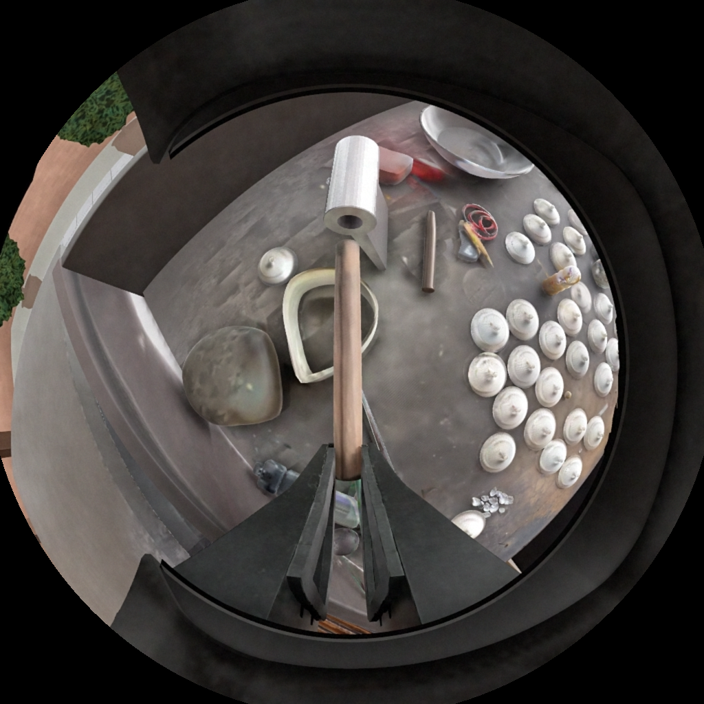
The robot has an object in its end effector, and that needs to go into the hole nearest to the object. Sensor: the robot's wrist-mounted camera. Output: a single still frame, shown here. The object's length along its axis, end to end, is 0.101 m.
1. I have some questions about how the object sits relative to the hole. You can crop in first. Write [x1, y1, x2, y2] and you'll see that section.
[270, 150, 450, 330]
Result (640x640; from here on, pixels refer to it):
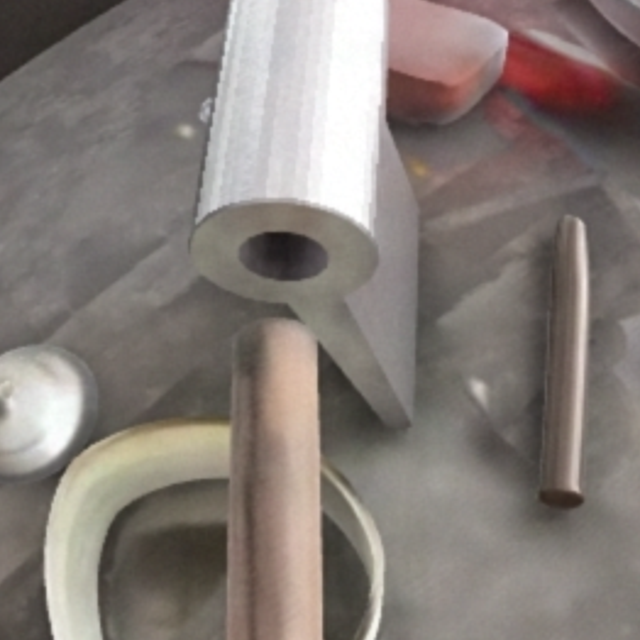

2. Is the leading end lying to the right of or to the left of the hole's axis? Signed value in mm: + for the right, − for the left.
-0.1

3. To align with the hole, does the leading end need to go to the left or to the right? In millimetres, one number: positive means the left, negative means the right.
-0.1

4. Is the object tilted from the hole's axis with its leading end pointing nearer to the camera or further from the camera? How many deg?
7.8° further

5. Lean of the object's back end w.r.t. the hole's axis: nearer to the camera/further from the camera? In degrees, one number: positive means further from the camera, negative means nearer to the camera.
-7.8

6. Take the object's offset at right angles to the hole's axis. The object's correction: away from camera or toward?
Toward the camera.

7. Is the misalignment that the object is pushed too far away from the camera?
Yes

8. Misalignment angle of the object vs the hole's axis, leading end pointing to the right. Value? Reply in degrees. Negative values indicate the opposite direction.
-4.2

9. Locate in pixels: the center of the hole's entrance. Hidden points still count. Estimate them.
(283, 257)

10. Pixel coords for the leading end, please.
(274, 341)

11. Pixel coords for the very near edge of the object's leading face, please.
(276, 316)

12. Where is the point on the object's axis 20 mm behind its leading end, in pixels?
(274, 473)

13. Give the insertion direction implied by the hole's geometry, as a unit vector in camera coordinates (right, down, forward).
[0.07, -0.99, 0.08]

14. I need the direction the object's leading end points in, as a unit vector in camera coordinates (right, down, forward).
[-0.01, -0.98, 0.21]

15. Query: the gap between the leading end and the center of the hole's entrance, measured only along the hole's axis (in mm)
10.0

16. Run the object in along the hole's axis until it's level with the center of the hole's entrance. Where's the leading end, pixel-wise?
(280, 279)

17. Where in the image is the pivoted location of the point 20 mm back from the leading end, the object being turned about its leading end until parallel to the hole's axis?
(261, 481)

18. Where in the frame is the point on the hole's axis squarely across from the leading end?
(277, 321)
